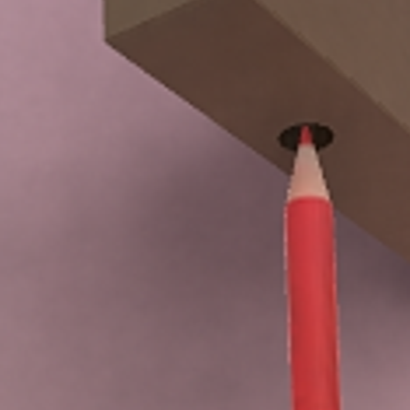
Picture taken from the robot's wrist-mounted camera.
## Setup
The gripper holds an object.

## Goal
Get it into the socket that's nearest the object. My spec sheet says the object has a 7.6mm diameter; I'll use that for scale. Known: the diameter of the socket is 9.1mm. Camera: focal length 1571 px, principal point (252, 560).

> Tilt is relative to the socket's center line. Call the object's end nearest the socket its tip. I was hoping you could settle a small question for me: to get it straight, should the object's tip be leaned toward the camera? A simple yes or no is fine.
No
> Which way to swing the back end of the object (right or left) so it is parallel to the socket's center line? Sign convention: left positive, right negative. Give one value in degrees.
-0.9
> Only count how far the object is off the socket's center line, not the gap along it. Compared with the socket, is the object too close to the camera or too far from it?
Too close
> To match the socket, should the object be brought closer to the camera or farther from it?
Farther
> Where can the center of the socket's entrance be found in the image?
(306, 138)
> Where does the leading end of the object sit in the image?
(305, 127)
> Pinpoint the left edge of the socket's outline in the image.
(277, 140)
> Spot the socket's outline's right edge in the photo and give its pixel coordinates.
(335, 136)
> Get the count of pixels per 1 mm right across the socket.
6.2
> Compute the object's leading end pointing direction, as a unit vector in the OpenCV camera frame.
[-0.03, -0.98, 0.19]
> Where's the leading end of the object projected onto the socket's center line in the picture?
(306, 148)
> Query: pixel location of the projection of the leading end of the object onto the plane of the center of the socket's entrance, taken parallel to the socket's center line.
(304, 116)
